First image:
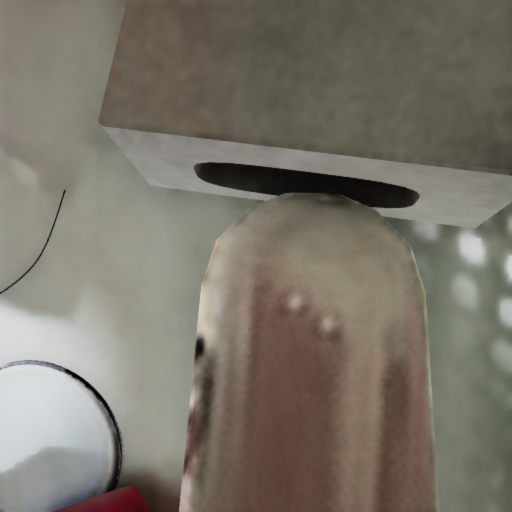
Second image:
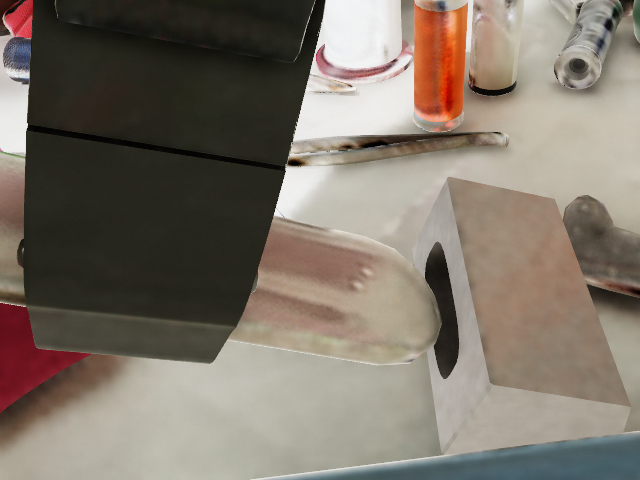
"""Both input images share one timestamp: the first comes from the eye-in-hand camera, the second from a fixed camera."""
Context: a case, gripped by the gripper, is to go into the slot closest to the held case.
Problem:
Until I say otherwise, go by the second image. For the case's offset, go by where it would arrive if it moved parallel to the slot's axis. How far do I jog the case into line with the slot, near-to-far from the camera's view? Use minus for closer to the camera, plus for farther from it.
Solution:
+1 mm
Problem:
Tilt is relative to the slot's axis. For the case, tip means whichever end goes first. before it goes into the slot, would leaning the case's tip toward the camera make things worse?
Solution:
no
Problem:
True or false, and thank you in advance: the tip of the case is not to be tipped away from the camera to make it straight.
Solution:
True
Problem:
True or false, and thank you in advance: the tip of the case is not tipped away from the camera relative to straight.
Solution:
False
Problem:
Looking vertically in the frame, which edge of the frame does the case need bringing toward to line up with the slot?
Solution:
The top edge
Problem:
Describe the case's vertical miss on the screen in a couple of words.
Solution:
Too far down
